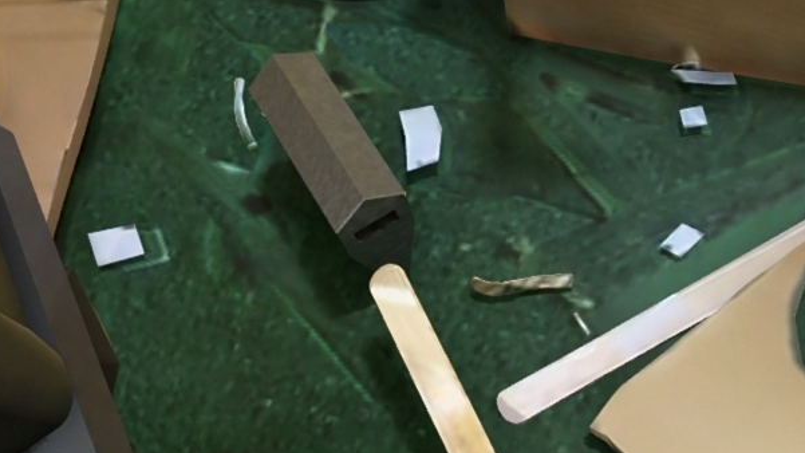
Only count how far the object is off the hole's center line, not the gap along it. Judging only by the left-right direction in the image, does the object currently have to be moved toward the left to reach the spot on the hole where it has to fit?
No

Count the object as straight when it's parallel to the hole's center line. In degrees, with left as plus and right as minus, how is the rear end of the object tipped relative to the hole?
+6°

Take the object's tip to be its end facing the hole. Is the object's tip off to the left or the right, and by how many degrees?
The right, 6°

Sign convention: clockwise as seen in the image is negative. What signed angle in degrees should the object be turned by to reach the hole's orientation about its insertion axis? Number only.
-23
